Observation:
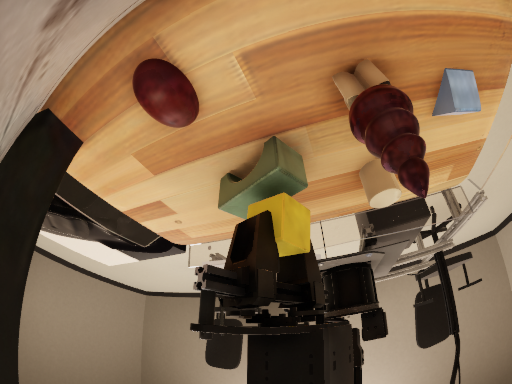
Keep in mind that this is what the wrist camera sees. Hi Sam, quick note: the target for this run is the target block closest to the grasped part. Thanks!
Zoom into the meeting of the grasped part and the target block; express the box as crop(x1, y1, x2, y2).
crop(200, 110, 400, 310)
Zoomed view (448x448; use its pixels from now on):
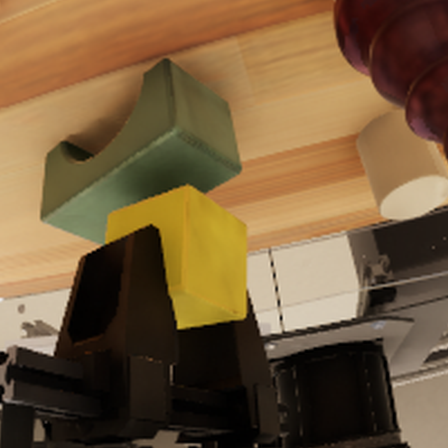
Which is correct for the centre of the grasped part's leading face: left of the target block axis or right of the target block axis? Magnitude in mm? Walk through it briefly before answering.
Leading end at [178, 217], target block at [134, 200]
Gap along the axis ≈ 8.8 mm
Pushed straight on, it lands at [176, 192]
Its miss has a component of 42.1 px right
Scale that way ≈ 3.33 px/mm
Offset = 42.1 / 3.33 = 12.6 mm
Answer: 12.6 mm right
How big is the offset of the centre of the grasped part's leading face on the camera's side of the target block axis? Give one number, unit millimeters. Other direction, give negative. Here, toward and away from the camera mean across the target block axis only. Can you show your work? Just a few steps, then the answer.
Leading end at [178, 217], target block at [134, 200]
Gap along the axis ≈ 8.8 mm
Pushed straight on, it lands at [176, 192]
Its miss has a component of 5.1 px closer to the camera
Scale that way ≈ 1.82 px/mm
Offset = 5.1 / 1.82 = 2.8 mm
Answer: 2.8
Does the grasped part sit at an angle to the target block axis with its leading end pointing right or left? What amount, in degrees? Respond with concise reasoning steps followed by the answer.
Leading end at [178, 217]
20 mm back along its center line: [175, 283]
If it were straight, that would be at [184, 281]
The difference has a component of 8.6 px left
At about 3.7 px/mm, that's 8.6 / 3.7 = 2.3 mm
Its back end leans asin(2.3 / 20) = 7° that way, so its leading end points right
Answer: 7° right
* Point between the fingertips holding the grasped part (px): [168, 257]
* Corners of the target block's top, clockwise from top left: [37, 223], [174, 128], [244, 173], [107, 250]
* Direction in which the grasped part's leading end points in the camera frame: [0.09, -0.86, 0.50]
